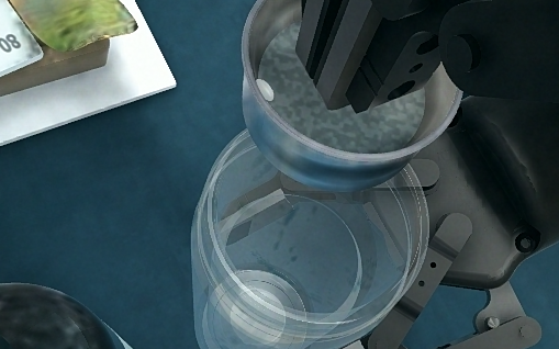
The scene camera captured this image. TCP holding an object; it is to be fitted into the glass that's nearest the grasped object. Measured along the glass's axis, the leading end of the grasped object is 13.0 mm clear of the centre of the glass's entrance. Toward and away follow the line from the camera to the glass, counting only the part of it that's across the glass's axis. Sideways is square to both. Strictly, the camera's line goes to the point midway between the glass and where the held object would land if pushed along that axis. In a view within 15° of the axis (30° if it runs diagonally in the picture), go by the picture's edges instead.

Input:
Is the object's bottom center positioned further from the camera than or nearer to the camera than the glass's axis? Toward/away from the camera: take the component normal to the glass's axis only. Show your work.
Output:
Bottom at [334, 106], glass at [320, 211]
Gap along the axis ≈ 13.0 mm
Pushed straight in, it lands at [324, 130]
Its miss has a component of 73.7 px further from the camera
Scale that way ≈ 3.3 px/mm
Offset = 73.7 / 3.3 = 22.3 mm
So: further

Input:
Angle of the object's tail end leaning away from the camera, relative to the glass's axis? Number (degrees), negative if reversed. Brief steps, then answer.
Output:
If it were straight, the object would be seen about 33° from end-on
It's seen about 34° from end-on
Its tail end leans 34 - 33 = 1° further from the camera, so its bottom points nearer to the camera
So: 1
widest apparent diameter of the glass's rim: 204 px
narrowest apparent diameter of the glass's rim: 187 px
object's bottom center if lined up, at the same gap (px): [330, 192]
